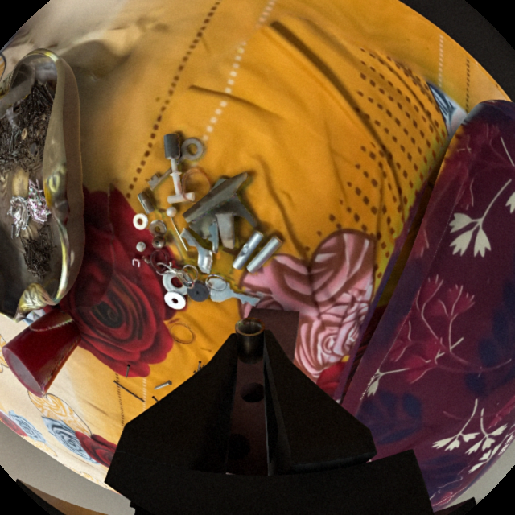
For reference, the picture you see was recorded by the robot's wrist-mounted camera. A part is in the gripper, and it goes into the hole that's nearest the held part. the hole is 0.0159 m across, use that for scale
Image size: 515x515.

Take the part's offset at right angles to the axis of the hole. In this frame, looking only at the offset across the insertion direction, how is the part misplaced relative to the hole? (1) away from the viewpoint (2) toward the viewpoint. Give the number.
1
